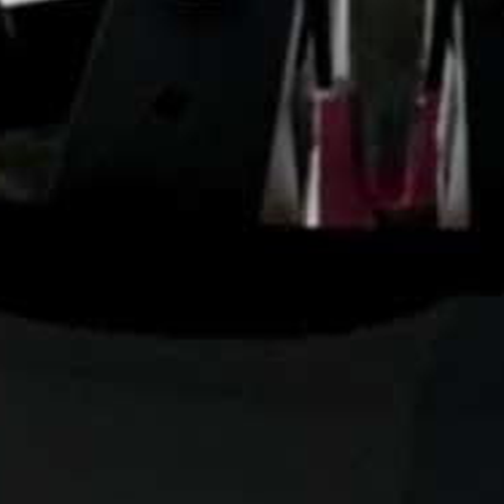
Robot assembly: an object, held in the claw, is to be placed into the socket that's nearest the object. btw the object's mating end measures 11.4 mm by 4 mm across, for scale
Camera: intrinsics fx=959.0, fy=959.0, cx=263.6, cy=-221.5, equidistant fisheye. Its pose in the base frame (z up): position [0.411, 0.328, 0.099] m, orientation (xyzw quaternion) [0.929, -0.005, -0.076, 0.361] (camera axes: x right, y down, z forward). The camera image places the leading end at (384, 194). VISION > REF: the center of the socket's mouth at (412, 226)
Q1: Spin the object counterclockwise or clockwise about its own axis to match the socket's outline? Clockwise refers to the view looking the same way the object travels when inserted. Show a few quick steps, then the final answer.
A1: Across its leading end, its midline runs from (360, 186) to (408, 202)
Matched to the socket, that would run from (358, 195) to (410, 194)
So it's rolled about 23° clockwise
Final answer: counterclockwise
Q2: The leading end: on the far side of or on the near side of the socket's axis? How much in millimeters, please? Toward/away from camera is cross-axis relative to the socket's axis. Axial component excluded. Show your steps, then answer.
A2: Leading end at (384, 194), socket at (412, 226)
Gap along the axis ≈ 9.6 mm
Pushed straight in, it lands at (389, 214)
Its miss has a component of 16.7 px to the far side
Scale that way ≈ 4.88 px/mm
Offset = 16.7 / 4.88 = 3.4 mm
Final answer: far side, 3.4 mm
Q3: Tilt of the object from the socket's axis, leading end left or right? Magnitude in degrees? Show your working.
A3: Leading end at (384, 194)
50 mm back along its center line: (394, 21)
If it were straight, that would be at (343, 48)
The difference has a component of 56.0 px right
At about 7.45 px/mm, that's 56.0 / 7.45 = 7.5 mm
Its back end leans asin(7.5 / 50) = 9° that way, so its leading end points left
Final answer: left, 9°
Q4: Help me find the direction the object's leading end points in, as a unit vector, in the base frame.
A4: [0.02, -1.00, 0.09]
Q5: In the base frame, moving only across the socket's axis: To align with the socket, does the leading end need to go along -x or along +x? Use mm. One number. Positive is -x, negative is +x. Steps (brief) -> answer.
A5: Move right ≈ 3.4 mm, along [0.95, 0.14, -0.29]
Move to the far side ≈ -3.4 mm, along [-0.28, -0.04, -0.96]
x: 3.4 × 0.95 + -3.4 × -0.28 = 4.2 mm
Final answer: -4.2
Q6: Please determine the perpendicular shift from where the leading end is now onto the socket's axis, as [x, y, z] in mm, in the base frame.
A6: [4.2, 0.6, 2.3]
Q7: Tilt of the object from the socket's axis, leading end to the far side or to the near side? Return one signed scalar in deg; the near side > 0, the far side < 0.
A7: +3
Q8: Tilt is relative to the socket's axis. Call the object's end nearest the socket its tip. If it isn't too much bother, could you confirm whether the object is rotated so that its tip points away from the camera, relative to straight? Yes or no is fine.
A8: No
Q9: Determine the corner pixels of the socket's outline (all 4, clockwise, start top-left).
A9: (368, 209), (454, 201), (457, 243), (369, 251)
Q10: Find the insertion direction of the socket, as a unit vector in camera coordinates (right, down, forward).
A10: [0.21, 0.74, 0.64]
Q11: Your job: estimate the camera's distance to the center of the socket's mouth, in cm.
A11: 18.1 cm
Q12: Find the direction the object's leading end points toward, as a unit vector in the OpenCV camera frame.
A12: [0.07, 0.80, 0.60]
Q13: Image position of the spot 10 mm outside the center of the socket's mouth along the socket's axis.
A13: (407, 205)
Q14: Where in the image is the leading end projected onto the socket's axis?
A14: (407, 206)
